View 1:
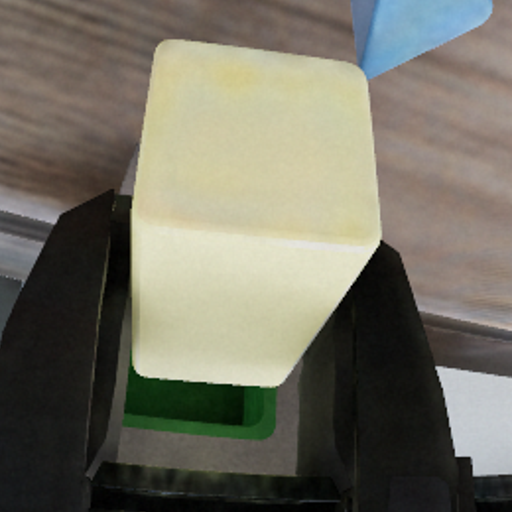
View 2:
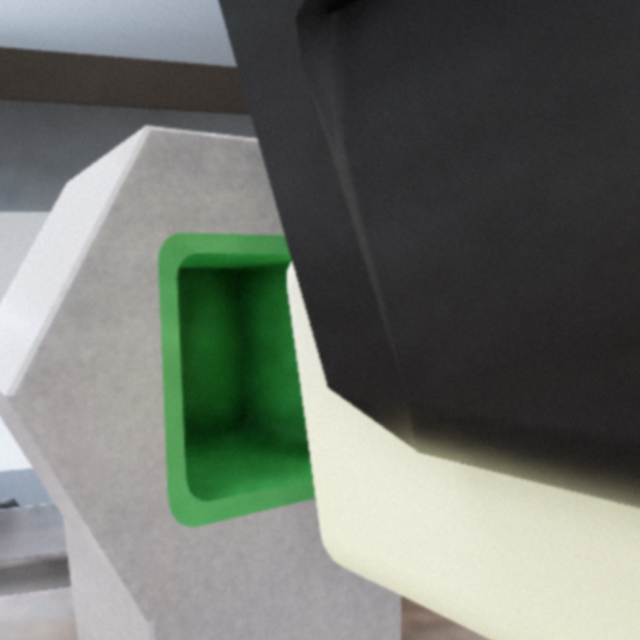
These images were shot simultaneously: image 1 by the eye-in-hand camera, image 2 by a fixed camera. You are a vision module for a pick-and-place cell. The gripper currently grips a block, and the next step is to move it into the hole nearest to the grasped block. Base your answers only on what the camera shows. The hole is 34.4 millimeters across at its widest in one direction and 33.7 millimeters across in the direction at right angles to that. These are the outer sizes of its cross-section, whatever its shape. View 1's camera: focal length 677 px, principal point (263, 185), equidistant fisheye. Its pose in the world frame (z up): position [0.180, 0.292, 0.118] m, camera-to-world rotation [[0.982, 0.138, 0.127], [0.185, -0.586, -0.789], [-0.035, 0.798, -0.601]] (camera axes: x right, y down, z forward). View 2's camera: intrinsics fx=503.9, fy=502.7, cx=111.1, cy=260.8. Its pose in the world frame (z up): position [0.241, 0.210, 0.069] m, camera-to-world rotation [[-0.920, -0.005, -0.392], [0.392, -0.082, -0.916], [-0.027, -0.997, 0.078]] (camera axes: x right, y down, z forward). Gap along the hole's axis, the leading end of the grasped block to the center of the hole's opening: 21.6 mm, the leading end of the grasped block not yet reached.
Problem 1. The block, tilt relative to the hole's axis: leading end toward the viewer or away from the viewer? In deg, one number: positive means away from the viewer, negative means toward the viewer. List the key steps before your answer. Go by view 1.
If it were straight, the block would be seen about 26° from end-on
It's seen about 22° from end-on
Its back end leans 26 - 22 = 4° toward the viewer, so its leading end points away from the viewer
Answer: 4

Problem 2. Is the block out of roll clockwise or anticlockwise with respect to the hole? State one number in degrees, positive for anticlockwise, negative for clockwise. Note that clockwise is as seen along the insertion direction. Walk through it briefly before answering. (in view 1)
Across its leading end, its midline runs from (138, 304) to (285, 317)
Matched to the hole, that would run from (138, 303) to (285, 319)
So it's rolled about 1° anticlockwise
Answer: 1
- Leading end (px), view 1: (212, 311)
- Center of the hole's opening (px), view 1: (192, 349)
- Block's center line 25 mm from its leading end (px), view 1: (228, 258)
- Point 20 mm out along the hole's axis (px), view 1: (201, 312)
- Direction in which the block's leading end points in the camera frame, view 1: [-0.17, 0.52, 0.83]
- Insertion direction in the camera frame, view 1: [-0.18, 0.59, 0.79]
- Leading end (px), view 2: (400, 386)
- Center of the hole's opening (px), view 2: (278, 367)
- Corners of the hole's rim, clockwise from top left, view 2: (175, 253), (352, 254), (367, 466), (187, 507)
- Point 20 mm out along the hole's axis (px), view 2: (400, 387)
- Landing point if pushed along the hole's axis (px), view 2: (267, 365)
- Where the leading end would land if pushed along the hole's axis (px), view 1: (201, 352)
